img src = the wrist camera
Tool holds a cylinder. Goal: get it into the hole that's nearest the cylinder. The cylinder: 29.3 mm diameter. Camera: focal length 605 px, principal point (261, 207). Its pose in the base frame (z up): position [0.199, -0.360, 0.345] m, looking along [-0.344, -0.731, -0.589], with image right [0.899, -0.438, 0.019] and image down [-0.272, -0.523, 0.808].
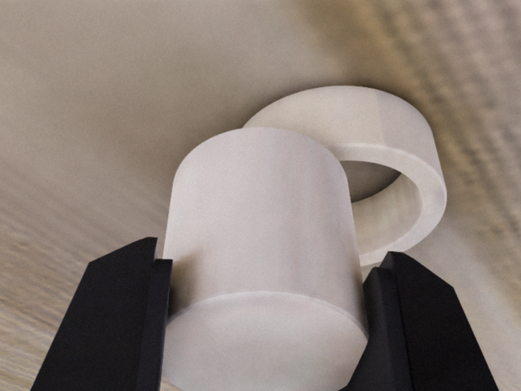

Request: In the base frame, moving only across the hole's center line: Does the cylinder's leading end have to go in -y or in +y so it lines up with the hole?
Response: -y

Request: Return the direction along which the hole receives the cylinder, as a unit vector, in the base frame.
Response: [0.00, 0.00, -1.00]

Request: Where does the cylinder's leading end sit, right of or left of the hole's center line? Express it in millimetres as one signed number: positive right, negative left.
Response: -13.5

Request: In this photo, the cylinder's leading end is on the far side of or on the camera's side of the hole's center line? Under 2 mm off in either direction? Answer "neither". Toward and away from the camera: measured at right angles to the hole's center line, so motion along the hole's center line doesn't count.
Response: camera's side

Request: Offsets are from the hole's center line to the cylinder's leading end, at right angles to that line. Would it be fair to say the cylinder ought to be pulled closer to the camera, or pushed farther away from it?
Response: pushed

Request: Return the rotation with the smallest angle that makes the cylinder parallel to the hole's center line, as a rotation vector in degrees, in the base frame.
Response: [7, -3, 0]

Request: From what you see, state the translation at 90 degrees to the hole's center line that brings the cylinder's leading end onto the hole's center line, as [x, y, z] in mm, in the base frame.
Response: [6.8, -20.3, 0.0]

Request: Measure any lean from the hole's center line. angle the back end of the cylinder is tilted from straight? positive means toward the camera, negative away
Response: +8°

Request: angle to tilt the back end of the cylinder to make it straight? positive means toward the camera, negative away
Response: -8°
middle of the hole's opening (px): (337, 217)
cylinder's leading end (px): (260, 194)
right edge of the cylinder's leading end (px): (348, 188)
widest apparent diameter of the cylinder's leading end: 175 px
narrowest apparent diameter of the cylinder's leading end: 125 px
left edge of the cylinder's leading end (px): (174, 201)
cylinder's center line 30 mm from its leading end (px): (261, 353)
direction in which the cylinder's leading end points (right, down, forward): [-0.01, -0.72, 0.70]
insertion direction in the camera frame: [-0.02, -0.81, 0.59]
